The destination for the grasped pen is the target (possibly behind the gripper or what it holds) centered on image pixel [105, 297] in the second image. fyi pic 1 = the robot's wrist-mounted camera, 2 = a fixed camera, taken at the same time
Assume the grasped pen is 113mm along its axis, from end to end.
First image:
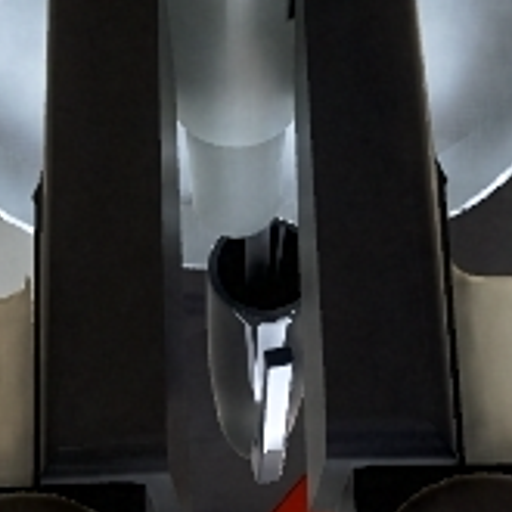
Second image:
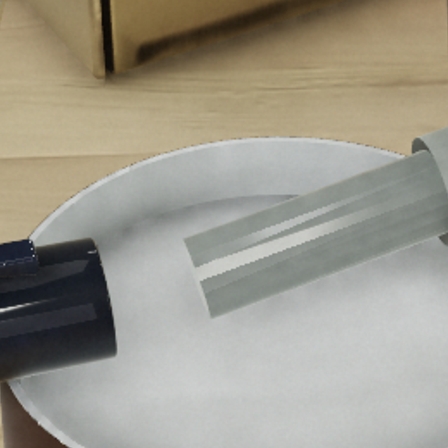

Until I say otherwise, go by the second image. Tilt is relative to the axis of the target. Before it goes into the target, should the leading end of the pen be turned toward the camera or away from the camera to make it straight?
toward

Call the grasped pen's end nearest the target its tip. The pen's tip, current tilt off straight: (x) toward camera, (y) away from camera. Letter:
y

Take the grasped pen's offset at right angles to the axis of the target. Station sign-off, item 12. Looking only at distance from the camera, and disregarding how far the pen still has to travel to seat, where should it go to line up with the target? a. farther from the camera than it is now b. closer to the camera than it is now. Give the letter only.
b

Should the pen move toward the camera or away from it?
toward

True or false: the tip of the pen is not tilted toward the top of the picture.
True
